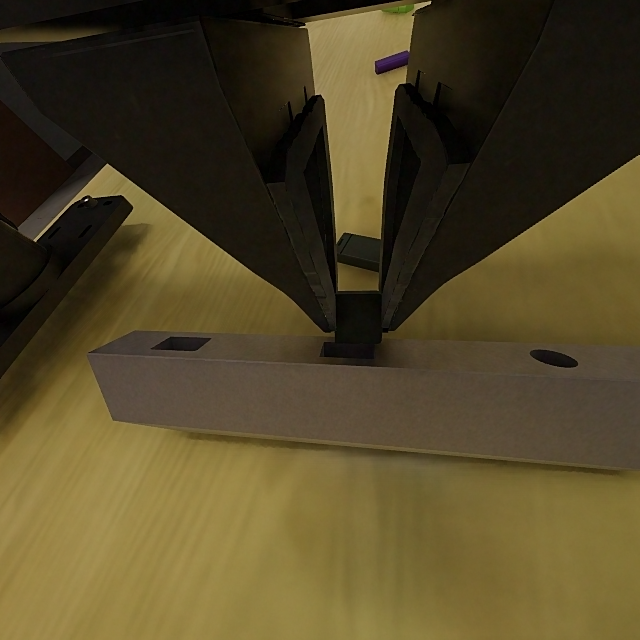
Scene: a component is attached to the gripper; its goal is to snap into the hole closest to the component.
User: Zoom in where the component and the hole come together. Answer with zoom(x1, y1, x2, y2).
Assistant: zoom(280, 260, 430, 410)
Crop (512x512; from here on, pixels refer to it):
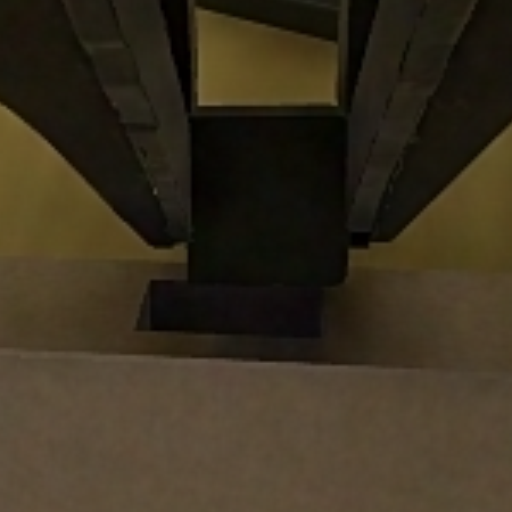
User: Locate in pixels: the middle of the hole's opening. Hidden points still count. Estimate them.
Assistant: (232, 307)
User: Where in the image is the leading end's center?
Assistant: (266, 273)
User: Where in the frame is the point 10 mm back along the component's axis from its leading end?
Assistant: (266, 182)
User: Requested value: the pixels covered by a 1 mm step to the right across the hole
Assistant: 10.0
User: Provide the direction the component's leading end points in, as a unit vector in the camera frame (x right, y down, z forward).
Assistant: [0.04, 0.97, 0.25]
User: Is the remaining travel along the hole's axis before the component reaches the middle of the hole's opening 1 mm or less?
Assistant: yes
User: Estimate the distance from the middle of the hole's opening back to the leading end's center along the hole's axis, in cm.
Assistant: 0.08
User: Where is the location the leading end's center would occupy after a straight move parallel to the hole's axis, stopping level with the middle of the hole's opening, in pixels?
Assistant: (265, 279)
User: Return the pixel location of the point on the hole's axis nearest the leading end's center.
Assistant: (232, 300)
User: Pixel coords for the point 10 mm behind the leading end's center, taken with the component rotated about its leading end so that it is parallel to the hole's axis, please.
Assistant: (268, 185)
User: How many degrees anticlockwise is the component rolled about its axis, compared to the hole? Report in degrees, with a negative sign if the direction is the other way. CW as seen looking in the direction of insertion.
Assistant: +1
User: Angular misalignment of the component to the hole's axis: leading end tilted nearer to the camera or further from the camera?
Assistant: nearer
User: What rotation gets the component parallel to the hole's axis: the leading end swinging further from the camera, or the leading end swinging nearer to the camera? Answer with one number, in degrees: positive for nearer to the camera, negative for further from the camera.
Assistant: -6
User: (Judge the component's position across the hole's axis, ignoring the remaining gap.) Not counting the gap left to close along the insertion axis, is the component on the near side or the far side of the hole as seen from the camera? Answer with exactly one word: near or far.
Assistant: far
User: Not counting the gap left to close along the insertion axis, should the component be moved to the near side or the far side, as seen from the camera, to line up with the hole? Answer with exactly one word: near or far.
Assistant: near
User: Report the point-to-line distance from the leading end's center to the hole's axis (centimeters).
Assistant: 0.73
